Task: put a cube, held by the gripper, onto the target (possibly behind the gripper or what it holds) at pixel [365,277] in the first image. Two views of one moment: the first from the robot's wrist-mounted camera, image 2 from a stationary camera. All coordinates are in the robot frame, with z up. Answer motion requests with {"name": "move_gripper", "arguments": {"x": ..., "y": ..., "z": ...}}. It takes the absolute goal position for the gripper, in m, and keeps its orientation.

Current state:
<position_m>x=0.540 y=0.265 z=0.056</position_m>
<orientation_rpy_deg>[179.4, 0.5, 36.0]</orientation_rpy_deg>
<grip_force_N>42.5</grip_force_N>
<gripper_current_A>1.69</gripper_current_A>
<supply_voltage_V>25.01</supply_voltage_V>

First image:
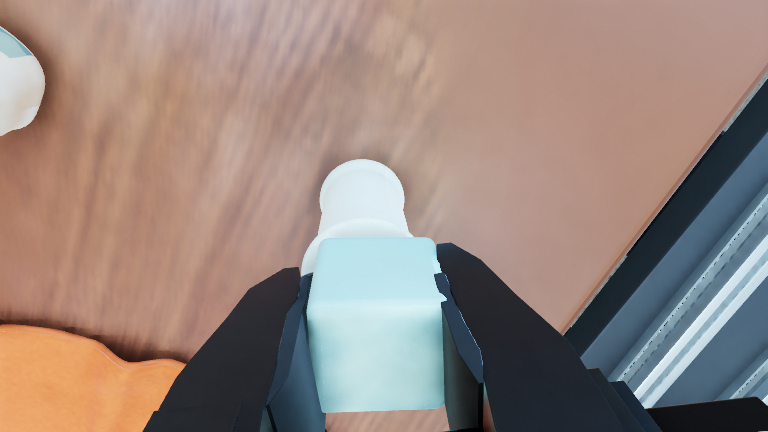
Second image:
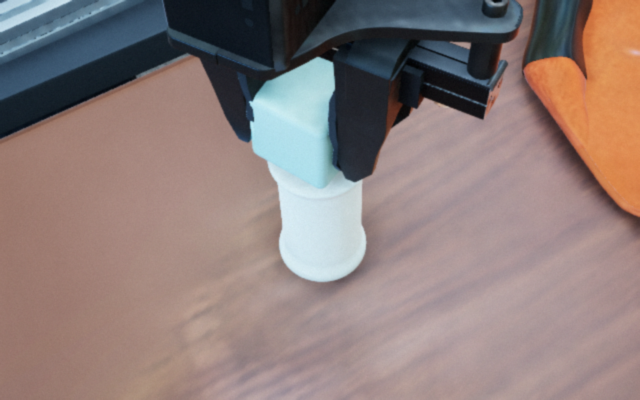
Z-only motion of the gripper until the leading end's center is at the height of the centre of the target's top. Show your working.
Now at x=0.540 y=0.265 z=0.056
Move by x=0.000 y=0.000 z=-0.002
x: 0.540 + 0.000 = 0.540
y: 0.265 + 0.000 = 0.265
z: 0.056 - 0.002 = 0.054
Answer: {"name": "move_gripper", "arguments": {"x": 0.540, "y": 0.265, "z": 0.054}}
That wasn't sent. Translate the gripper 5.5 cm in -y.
{"name": "move_gripper", "arguments": {"x": 0.540, "y": 0.210, "z": 0.056}}
